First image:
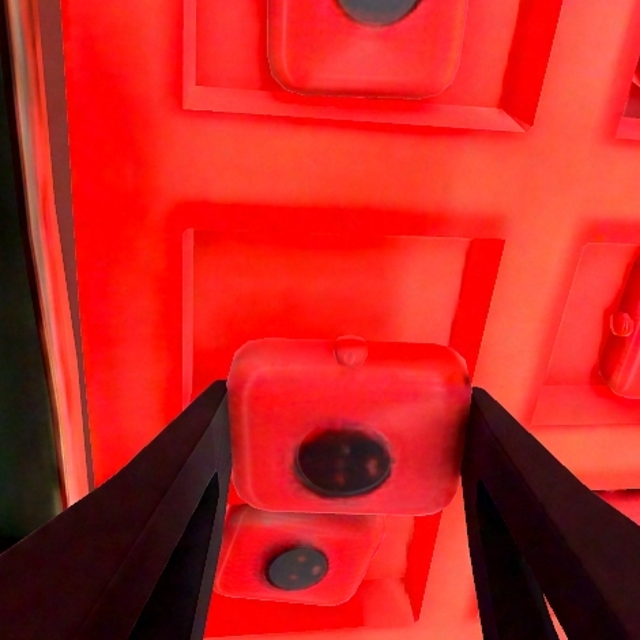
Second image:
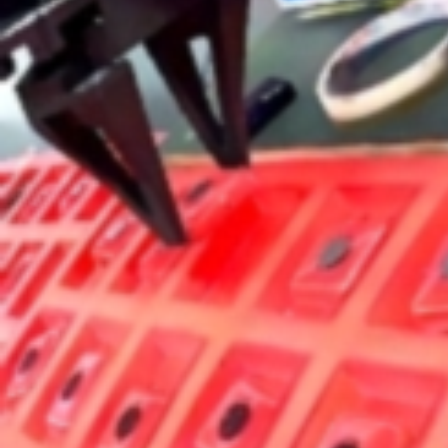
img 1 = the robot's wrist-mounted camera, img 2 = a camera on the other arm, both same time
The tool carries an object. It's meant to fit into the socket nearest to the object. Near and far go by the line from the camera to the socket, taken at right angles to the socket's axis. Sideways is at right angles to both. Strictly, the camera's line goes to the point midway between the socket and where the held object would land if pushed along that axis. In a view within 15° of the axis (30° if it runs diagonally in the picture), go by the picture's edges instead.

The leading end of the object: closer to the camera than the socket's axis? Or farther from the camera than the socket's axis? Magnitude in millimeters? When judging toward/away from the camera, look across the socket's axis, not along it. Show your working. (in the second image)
The second image: leading end at [209, 215], socket at [236, 244]
The first image: leading end at [347, 413], socket at [338, 338]
Let g be the gap along the axis, d the offset away from the second image's camera, and s the offset downward in the second image
s ≈ 2.2 mm
In the second image it looks 16.0 mm out along the axis: 0.92 g + 0.39 d = 16.0
In the first image it looks -1.2 mm across the axis (right is positive): -0.63 d + 0.78 s = -1.2
Solving: g = 15.4 mm, d = 4.6 mm
Answer: Farther, 4.6 mm
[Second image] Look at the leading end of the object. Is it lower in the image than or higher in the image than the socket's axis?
Lower
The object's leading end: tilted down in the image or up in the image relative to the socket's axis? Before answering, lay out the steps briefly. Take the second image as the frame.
Leading end at [209, 215]
10 mm back along its center line: [198, 193]
If it were straight, that would be at [196, 196]
The difference has a component of 3.2 px up in the image
At about 2.41 px/mm, that's 3.2 / 2.41 = 1.3 mm
Its back end leans asin(1.3 / 10) = 7° that way, so its leading end points down in the image
Answer: Down
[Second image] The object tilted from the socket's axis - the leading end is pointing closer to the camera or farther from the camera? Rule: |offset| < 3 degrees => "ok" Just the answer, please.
Closer
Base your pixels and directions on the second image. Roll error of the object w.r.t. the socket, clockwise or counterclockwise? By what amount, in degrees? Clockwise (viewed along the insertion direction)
Counterclockwise, 5 degrees
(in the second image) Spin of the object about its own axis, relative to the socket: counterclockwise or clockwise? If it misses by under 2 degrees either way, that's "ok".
Counterclockwise
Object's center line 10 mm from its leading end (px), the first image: [346, 456]
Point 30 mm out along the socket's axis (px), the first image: [362, 454]
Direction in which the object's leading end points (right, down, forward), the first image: [0.02, -0.41, 0.91]
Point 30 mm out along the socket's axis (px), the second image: [196, 186]
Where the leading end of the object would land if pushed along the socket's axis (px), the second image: [229, 244]
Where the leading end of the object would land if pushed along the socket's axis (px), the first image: [336, 359]
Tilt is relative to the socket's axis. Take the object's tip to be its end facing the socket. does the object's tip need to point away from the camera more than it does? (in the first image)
no
